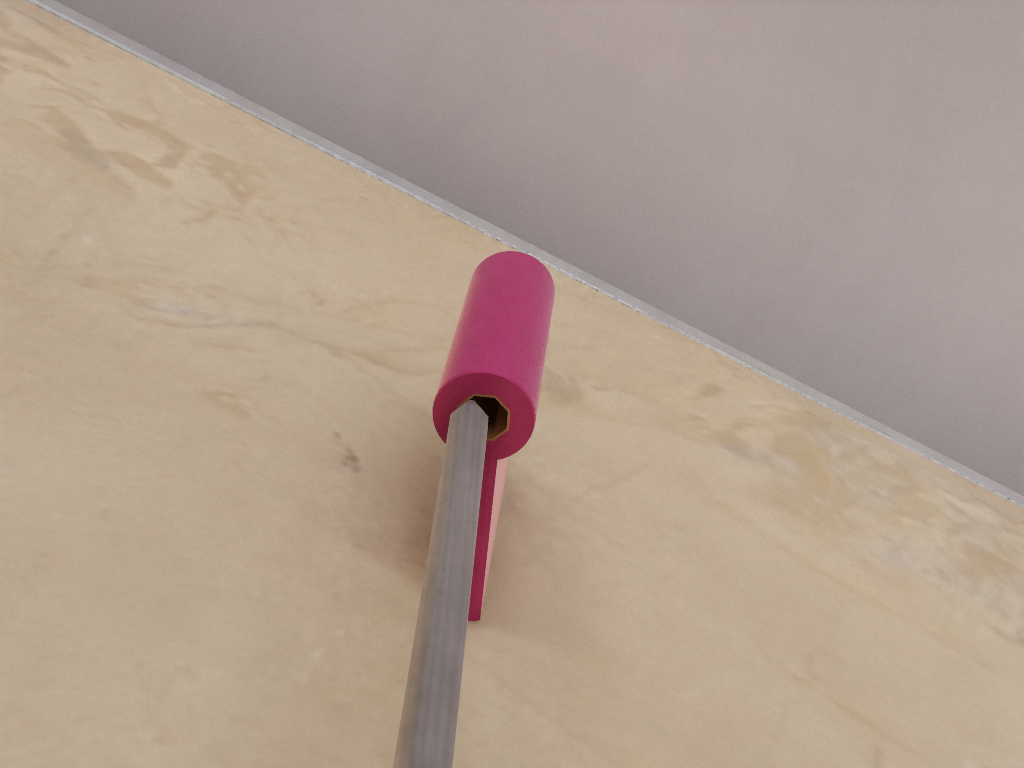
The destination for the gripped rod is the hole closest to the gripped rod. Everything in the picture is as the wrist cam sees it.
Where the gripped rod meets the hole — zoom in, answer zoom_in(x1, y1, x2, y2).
zoom_in(370, 270, 570, 470)
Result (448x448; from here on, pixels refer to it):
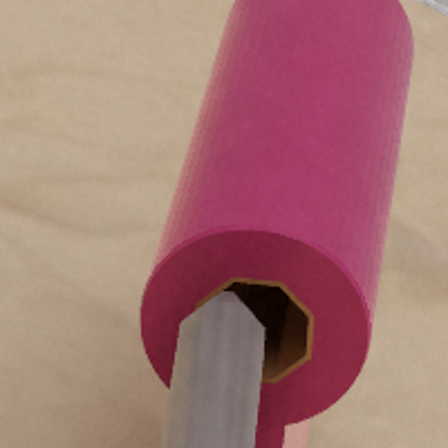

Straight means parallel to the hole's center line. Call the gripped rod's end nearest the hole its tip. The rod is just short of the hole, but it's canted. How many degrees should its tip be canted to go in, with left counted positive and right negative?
-3°

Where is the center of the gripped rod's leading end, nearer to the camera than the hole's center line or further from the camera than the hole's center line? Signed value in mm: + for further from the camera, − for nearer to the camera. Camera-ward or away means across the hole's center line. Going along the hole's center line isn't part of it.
-4

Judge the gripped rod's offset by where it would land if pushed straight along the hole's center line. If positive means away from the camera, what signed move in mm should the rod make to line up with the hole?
+4 mm

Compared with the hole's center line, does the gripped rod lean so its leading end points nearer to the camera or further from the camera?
further
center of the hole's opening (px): (253, 330)
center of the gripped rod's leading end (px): (227, 300)
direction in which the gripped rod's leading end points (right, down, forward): [0.03, -0.46, 0.89]
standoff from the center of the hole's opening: 3 mm
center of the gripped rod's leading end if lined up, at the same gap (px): (248, 352)
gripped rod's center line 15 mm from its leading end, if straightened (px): (200, 409)
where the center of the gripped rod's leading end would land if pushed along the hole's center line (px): (232, 278)
